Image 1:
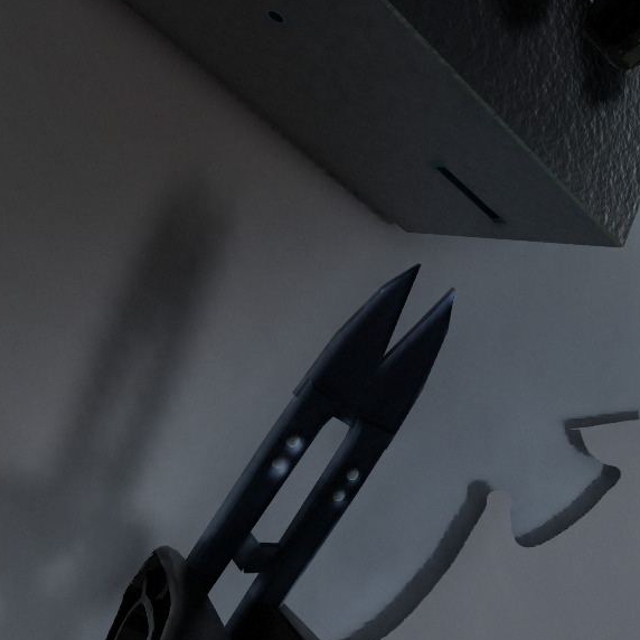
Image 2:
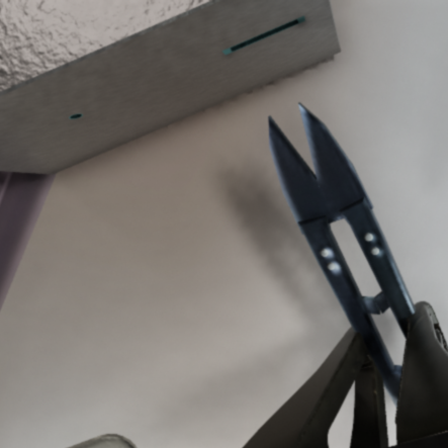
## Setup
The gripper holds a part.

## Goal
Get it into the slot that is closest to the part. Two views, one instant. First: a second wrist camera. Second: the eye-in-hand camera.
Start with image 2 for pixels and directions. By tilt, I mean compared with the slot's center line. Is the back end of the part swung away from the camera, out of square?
Yes

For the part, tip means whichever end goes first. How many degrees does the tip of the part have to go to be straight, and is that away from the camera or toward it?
14°, away from the camera

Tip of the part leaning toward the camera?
Yes

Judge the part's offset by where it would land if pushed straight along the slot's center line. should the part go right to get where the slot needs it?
yes

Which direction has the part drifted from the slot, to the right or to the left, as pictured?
It has drifted to the left.

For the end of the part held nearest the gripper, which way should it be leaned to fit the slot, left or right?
left

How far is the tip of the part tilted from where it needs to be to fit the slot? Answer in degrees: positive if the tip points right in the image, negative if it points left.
-3°

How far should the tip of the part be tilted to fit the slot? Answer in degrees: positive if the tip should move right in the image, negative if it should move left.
+3°

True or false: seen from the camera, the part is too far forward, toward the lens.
True
